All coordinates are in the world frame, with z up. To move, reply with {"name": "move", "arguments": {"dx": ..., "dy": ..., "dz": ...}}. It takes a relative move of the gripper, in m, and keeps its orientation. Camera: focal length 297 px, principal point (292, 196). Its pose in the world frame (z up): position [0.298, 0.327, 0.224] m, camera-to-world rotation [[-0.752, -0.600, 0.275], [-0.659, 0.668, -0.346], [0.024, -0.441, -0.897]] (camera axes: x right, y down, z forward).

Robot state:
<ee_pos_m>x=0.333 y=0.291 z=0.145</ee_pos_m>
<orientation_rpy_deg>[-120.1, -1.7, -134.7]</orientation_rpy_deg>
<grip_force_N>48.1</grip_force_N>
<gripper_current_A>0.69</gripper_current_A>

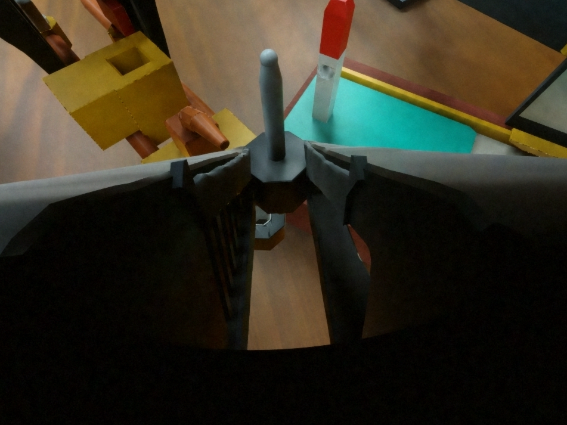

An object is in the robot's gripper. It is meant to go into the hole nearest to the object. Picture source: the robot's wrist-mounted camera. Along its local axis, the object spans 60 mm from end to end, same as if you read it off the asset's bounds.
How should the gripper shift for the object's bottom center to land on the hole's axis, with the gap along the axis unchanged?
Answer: {"name": "move", "arguments": {"dx": 0.008, "dy": 0.004, "dz": 0.000}}

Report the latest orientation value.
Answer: [-120.1, -1.7, -134.7]
